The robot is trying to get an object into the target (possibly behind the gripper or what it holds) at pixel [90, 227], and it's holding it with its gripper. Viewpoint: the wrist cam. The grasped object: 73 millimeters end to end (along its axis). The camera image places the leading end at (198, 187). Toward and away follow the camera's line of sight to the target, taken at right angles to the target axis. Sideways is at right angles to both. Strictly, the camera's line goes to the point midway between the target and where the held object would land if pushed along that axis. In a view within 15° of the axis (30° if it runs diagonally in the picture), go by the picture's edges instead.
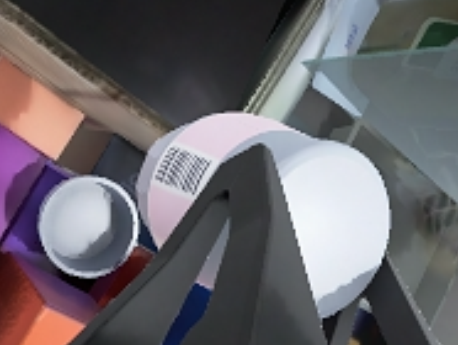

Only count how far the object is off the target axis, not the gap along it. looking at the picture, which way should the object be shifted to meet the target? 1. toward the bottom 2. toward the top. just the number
1

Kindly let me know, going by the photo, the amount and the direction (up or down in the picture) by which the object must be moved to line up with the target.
Down, 35.7 mm

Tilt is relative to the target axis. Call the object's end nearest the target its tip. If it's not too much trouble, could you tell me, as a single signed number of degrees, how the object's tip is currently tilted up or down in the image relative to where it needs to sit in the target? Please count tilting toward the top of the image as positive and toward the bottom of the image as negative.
+3°

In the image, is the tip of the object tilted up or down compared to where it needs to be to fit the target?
up

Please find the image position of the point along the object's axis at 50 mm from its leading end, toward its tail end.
(275, 217)

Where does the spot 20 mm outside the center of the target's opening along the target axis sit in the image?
(101, 236)

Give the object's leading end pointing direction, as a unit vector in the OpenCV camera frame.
[-0.52, -0.02, 0.85]

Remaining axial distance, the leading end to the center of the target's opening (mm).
Hard to tell at this size: probably 103 to 134 mm. A closer look would help.

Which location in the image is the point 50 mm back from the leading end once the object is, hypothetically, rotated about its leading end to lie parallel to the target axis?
(278, 209)

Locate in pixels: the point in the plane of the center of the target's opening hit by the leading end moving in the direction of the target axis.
(108, 159)

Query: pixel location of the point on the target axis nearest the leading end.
(173, 287)
